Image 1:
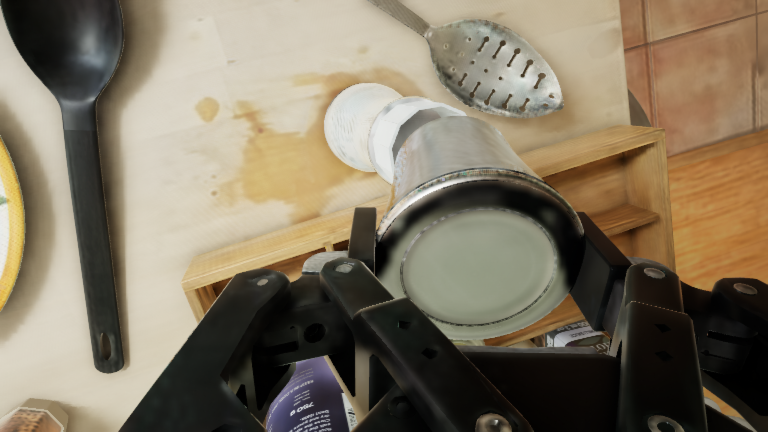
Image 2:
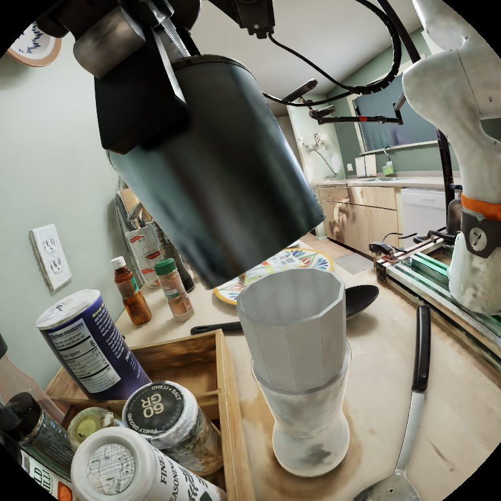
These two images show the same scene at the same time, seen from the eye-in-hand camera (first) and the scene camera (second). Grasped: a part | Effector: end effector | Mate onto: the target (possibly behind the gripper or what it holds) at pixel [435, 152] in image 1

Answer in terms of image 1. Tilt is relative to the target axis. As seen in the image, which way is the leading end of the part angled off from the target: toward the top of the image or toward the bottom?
top
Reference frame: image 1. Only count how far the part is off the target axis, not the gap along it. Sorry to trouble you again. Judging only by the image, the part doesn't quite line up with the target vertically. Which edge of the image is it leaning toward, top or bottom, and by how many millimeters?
Bottom, 4.2 mm
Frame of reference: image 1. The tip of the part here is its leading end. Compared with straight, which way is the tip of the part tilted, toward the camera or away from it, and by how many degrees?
Away from the camera, 3°
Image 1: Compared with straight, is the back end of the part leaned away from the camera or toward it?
Toward the camera
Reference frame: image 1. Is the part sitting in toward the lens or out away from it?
out
